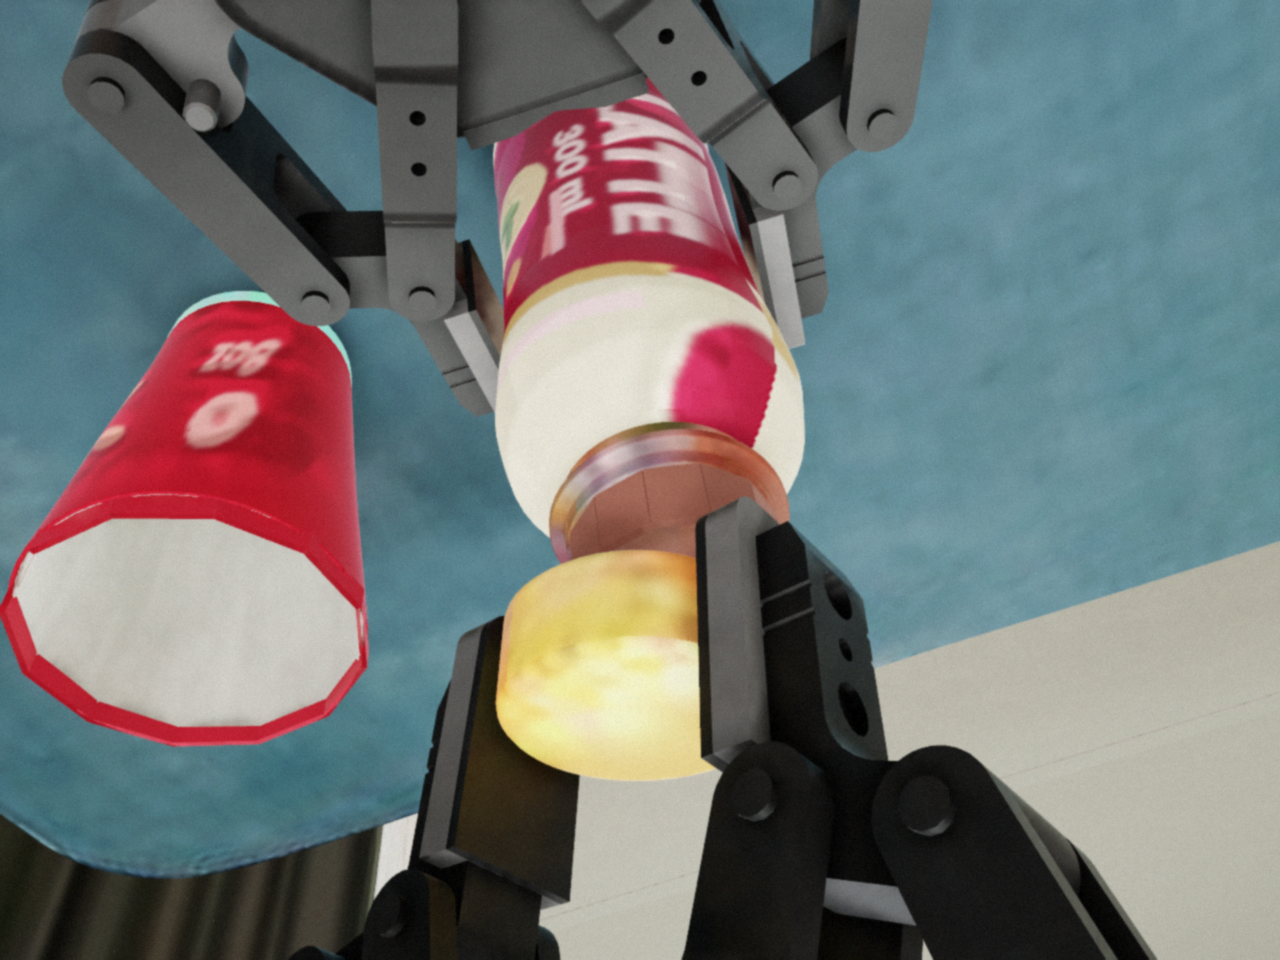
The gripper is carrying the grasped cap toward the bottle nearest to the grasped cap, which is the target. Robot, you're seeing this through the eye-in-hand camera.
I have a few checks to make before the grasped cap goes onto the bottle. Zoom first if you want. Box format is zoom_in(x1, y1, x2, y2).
zoom_in(310, 400, 830, 920)
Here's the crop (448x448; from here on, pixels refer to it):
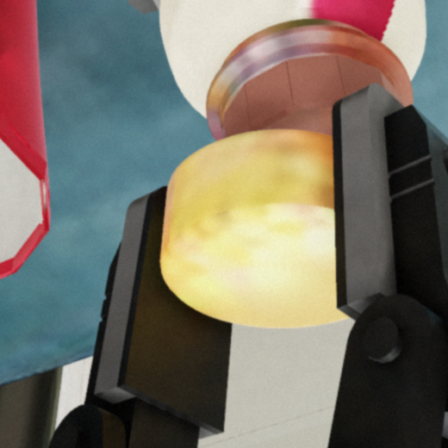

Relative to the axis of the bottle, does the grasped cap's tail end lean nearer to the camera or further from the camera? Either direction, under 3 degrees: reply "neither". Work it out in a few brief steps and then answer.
Leading end at (282, 193)
10 mm back along its center line: (281, 244)
If it were straight, that would be at (289, 238)
The difference has a component of 4.7 px further from the camera
At about 4.03 px/mm, that's 4.7 / 4.03 = 1.2 mm
Its tail end leans asin(1.2 / 10) = 7° that way, so its leading end points nearer to the camera
=> further

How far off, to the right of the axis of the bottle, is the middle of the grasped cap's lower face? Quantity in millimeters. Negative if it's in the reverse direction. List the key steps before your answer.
Leading end at (282, 193), bottle at (322, 170)
Gap along the axis ≈ 4.9 mm
Pushed straight on, it lands at (279, 172)
Its miss has a component of 42.4 px to the left
Scale that way ≈ 5.75 px/mm
Offset = 42.4 / 5.75 = 7.4 mm
=> -7.4

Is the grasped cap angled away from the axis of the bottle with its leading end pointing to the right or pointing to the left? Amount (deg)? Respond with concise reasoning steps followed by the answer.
Leading end at (282, 193)
10 mm back along its center line: (281, 244)
If it were straight, that would be at (289, 238)
The difference has a component of 9.1 px to the left
At about 6.2 px/mm, that's 9.1 / 6.2 = 1.5 mm
Its tail end leans asin(1.5 / 10) = 9° that way, so its leading end points to the right
=> 9 degrees right

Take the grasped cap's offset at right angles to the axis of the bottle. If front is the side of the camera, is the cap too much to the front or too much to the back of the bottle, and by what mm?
Too much to the front, 1.5 mm.

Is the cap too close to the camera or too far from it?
Too close
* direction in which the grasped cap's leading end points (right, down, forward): [0.02, -0.73, 0.68]
